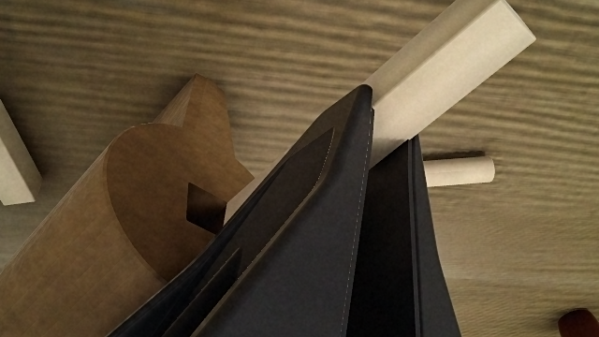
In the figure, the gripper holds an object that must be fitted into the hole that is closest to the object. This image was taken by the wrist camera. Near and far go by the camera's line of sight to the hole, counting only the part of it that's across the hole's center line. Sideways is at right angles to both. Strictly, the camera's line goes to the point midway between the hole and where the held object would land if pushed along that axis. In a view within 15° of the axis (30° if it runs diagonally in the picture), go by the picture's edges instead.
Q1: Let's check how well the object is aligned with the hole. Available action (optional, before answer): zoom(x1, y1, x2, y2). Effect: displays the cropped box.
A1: zoom(100, 90, 320, 310)
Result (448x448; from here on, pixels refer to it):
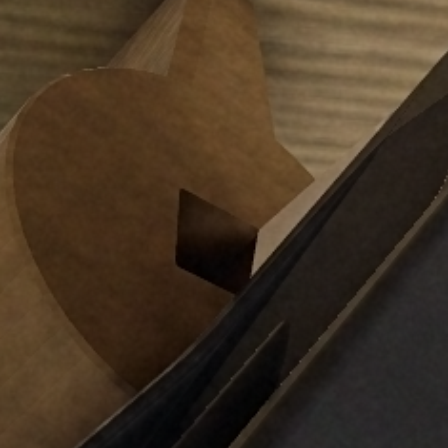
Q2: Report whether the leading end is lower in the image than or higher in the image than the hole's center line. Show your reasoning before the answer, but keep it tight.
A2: Leading end at (289, 287), hole at (221, 247)
Gap along the axis ≈ 5.5 mm
Pushed straight in, it lands at (257, 314)
Its miss has a component of 74.7 px down in the image
Scale that way ≈ 9.23 px/mm
Offset = 74.7 / 9.23 = 8.1 mm
Final answer: lower
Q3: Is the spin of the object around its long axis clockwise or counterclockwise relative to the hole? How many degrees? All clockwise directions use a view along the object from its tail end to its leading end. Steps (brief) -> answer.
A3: Across its leading end, its midline runs from (251, 261) to (326, 311)
Matched to the hole, that would run from (251, 266) to (326, 306)
So it's rolled about 8° clockwise
Final answer: clockwise, 8°
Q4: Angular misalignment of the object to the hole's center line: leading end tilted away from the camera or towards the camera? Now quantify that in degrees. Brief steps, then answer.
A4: If it were straight, the object would be seen about 55° from end-on
It's seen about 56° from end-on
Its tail end leans 56 - 55 = 1° away from the camera, so its leading end points towards the camera
Final answer: towards, 1°
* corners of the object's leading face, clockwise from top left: (257, 229), (329, 278), (323, 347), (245, 296)
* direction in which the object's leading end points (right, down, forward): [-0.68, 0.58, 0.43]
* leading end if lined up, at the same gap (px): (252, 218)
